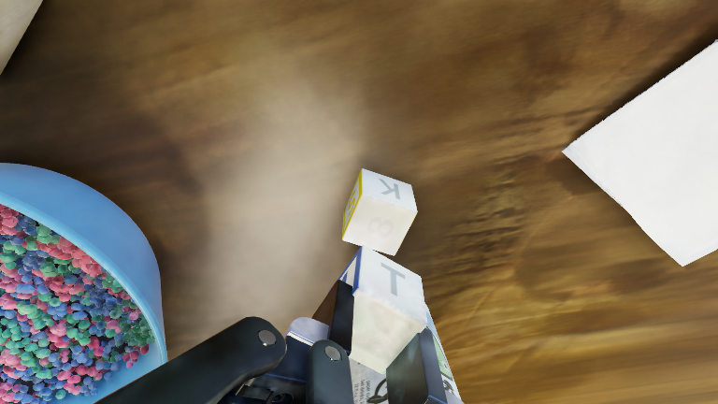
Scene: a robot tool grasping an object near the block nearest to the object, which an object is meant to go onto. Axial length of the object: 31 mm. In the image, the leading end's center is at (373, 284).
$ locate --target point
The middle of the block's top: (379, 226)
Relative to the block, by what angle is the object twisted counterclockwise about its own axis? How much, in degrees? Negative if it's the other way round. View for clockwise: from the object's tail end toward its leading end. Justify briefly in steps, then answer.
Across its leading end, its midline runs from (344, 268) to (402, 300)
Matched to the block, that would run from (341, 273) to (405, 295)
So it's rolled about 10° clockwise
=> -10

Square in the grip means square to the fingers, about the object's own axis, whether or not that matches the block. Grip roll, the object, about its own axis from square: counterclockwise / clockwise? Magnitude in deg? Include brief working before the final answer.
Across its leading end, its midline runs from (344, 268) to (402, 300)
Square in the fingers, that would run from (344, 268) to (402, 300)
So it's rolled about 0°
=> 0°

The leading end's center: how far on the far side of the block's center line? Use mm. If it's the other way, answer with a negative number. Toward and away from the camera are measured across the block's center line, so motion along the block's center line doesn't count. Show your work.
Leading end at (373, 284), block at (379, 226)
Gap along the axis ≈ 34.7 mm
Pushed straight on, it lands at (371, 238)
Its miss has a component of 11.5 px away from the camera
Scale that way ≈ 1.66 px/mm
Offset = 11.5 / 1.66 = 6.9 mm
=> 6.9

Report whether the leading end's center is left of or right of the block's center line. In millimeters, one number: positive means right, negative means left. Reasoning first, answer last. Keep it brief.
Leading end at (373, 284), block at (379, 226)
Gap along the axis ≈ 34.7 mm
Pushed straight on, it lands at (371, 238)
Its miss has a component of 8.8 px left
Scale that way ≈ 2.0 px/mm
Offset = 8.8 / 2.0 = 4.4 mm
=> -4.4

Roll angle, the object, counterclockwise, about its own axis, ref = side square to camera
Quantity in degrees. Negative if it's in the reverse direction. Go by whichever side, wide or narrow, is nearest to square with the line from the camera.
-31

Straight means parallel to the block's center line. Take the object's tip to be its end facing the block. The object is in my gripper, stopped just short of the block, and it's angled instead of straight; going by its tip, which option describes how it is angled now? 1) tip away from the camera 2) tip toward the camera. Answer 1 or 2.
1

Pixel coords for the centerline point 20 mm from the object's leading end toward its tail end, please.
(373, 314)

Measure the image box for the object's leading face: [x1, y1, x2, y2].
[326, 242, 422, 323]

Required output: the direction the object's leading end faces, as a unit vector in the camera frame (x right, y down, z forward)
[0.05, -0.40, 0.92]

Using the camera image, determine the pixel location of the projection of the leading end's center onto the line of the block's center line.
(383, 271)
